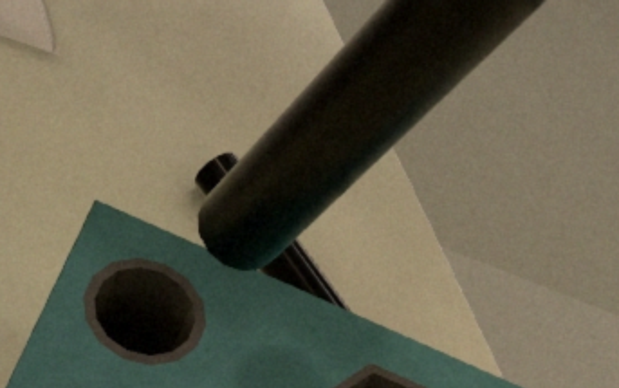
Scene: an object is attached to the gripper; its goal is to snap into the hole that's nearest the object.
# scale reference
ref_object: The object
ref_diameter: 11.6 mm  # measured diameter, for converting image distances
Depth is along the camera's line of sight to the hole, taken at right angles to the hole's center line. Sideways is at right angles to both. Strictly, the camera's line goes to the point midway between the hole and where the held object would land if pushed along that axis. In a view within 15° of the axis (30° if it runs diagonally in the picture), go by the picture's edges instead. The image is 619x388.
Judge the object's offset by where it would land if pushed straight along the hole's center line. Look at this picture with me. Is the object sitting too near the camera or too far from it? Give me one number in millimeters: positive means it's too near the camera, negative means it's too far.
-4.0 mm

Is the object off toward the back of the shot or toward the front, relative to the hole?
Toward the back

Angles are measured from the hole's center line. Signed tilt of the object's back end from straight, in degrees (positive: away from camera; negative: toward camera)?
-8.6°

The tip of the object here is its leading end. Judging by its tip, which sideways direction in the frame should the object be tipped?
Right

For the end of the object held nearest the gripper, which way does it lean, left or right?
right

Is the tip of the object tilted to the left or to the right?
The tip is tilted to the left.

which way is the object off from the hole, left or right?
right
